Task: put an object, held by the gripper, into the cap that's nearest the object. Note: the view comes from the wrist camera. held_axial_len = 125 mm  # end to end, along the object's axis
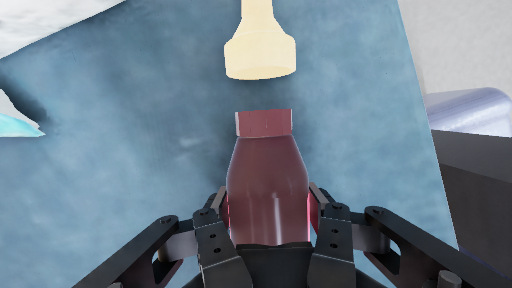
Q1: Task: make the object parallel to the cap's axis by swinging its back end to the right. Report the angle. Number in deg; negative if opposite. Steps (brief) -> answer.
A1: Leading end at (263, 110)
50 mm back along its center line: (267, 183)
If it were straight, that would be at (267, 183)
The difference has a component of 0.9 px to the left
At about 1.44 px/mm, that's 0.9 / 1.44 = 0.6 mm
Its back end leans asin(0.6 / 50) = 1° that way, so its leading end points to the right
Final answer: 1

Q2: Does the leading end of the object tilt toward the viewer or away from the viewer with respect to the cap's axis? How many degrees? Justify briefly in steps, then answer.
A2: If it were straight, the object would be seen about 90° from end-on
It's seen about 88° from end-on
Its back end leans 90 - 88 = 2° toward the viewer, so its leading end points away from the viewer
Final answer: away, 2 degrees
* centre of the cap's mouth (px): (261, 73)
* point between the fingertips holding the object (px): (267, 197)
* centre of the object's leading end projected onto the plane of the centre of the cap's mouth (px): (261, 74)
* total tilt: 2 degrees
